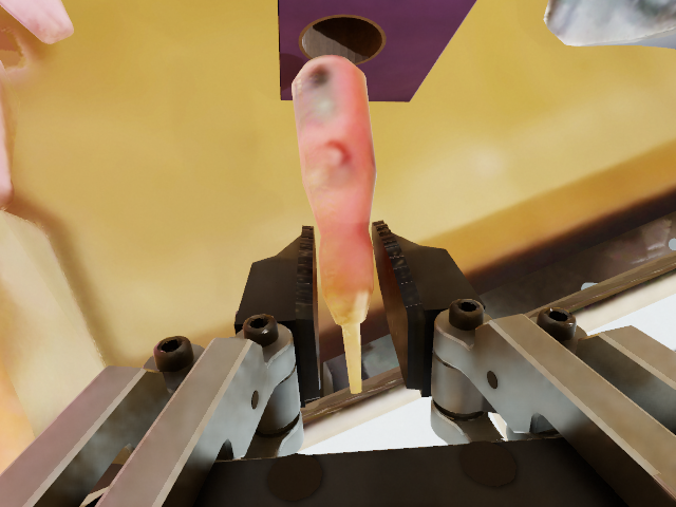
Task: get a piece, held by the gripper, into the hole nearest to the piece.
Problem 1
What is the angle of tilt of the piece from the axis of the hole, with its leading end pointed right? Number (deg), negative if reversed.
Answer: -4

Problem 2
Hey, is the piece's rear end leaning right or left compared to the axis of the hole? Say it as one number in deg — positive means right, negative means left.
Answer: 4

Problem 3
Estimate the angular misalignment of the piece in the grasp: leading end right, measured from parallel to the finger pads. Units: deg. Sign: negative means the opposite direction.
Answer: -2

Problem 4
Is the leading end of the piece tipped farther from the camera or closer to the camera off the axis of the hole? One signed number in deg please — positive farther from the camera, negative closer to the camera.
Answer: 1

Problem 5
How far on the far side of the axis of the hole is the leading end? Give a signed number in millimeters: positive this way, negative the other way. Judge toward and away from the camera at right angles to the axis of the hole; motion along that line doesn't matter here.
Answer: -2.8
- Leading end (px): [327, 69]
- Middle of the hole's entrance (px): [342, 43]
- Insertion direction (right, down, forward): [-0.04, -1.00, 0.07]
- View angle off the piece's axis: 62°
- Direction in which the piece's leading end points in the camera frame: [-0.10, -0.99, 0.09]
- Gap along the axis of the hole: 9.2 mm
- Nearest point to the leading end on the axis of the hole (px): [343, 73]
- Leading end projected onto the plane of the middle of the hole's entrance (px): [326, 38]
